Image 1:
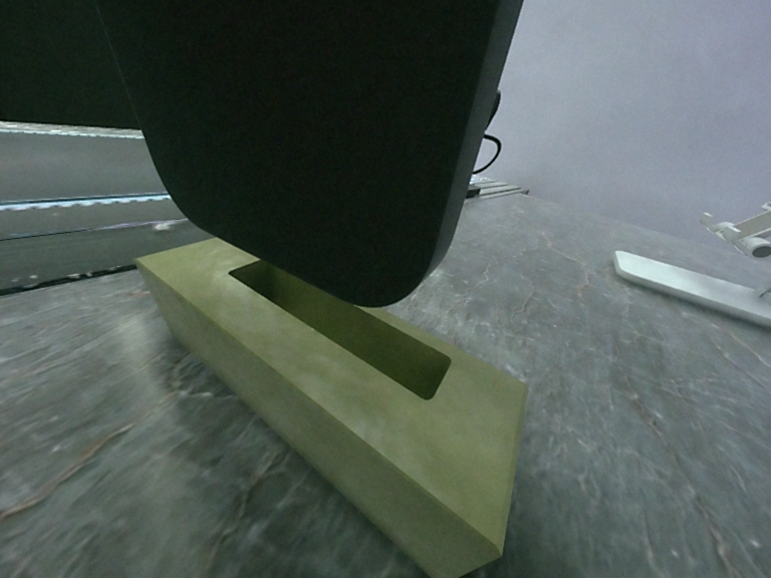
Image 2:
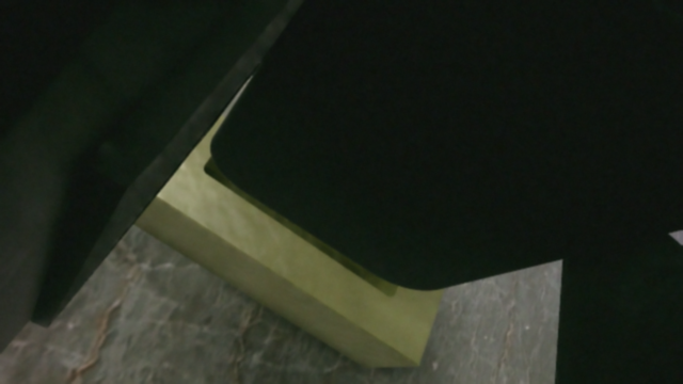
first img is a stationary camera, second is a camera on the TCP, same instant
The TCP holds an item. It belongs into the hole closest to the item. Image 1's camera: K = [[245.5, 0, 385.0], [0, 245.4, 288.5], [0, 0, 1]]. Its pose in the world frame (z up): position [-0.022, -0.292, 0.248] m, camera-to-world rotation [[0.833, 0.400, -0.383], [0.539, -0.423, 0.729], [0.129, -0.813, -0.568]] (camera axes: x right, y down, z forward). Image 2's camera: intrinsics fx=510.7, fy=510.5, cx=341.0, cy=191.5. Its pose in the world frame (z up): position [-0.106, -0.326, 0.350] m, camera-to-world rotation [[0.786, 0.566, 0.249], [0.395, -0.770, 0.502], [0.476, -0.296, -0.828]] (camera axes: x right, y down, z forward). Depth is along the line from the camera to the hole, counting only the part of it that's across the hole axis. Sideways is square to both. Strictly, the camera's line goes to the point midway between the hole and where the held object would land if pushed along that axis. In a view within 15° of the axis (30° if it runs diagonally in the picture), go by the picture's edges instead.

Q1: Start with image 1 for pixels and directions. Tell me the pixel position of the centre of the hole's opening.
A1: (325, 310)

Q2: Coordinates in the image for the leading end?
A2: (281, 254)

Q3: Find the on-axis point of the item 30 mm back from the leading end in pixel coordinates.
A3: (262, 99)

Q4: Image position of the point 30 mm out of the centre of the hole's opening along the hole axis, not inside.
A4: (324, 216)

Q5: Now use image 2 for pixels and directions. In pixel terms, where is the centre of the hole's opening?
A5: (312, 219)

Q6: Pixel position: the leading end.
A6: (317, 219)

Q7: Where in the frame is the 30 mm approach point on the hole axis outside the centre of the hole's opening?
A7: (356, 194)

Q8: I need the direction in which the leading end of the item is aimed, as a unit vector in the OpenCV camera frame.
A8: [-0.47, 0.31, 0.83]

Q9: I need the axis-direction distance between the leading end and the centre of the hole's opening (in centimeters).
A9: 2.15 cm

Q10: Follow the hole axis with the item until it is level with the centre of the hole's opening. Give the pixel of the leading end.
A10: (289, 235)

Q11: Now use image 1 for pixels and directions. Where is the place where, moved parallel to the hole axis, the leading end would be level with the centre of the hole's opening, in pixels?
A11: (289, 320)

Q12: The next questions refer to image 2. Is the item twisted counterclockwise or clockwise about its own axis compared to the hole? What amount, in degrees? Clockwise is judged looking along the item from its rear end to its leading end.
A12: Counterclockwise, 1.5 degrees

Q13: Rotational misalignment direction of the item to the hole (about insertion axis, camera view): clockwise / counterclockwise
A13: counterclockwise

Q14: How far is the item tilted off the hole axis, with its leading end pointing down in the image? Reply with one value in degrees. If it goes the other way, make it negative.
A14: 1.0

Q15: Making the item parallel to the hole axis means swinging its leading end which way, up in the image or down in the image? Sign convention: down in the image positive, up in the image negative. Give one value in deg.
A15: -1.0

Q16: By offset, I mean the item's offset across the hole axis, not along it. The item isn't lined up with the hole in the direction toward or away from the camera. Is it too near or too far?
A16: Too near

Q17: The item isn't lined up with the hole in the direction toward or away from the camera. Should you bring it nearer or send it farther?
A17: Farther

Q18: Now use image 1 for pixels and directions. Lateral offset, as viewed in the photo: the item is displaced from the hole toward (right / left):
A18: Left

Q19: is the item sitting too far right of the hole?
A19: no
